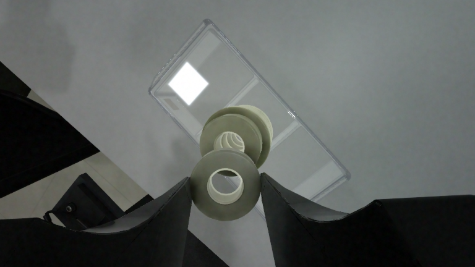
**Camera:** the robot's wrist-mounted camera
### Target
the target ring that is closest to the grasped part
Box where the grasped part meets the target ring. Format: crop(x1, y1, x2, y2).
crop(140, 57, 350, 267)
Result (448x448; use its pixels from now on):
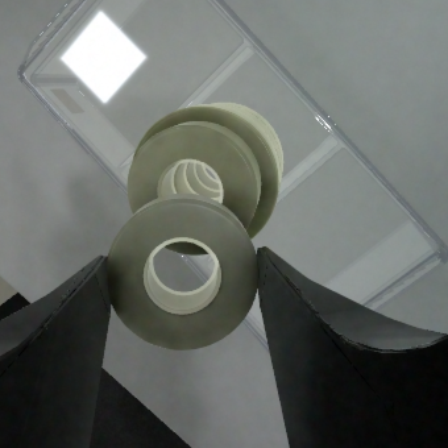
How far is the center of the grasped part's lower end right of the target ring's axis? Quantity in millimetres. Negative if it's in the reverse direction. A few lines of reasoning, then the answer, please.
Leading end at (184, 261), target ring at (189, 192)
Gap along the axis ≈ 7.6 mm
Pushed straight on, it lands at (189, 253)
Its miss has a component of 1.1 px left
Scale that way ≈ 2.74 px/mm
Offset = 1.1 / 2.74 = 0.4 mm
Answer: -0.4
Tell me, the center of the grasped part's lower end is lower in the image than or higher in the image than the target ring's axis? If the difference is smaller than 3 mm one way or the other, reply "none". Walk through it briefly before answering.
Leading end at (184, 261), target ring at (189, 192)
Gap along the axis ≈ 7.6 mm
Pushed straight on, it lands at (189, 253)
Its miss has a component of 60.8 px down in the image
Scale that way ≈ 2.7 px/mm
Offset = 60.8 / 2.7 = 22.5 mm
Answer: Lower
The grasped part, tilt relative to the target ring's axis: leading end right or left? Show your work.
Leading end at (184, 261)
10 mm back along its center line: (183, 269)
If it were straight, that would be at (176, 272)
The difference has a component of 6.3 px right
At about 3.01 px/mm, that's 6.3 / 3.01 = 2.1 mm
Its tail end leans asin(2.1 / 10) = 12° that way, so its leading end points left
Answer: Left
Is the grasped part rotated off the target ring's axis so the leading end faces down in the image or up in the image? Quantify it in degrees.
Down, 8 degrees
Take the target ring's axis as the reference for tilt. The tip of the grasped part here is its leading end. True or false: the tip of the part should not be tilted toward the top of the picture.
False
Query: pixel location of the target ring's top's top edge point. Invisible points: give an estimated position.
(189, 124)
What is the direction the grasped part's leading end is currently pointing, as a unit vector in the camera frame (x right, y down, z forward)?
[-0.02, -0.04, 1.00]
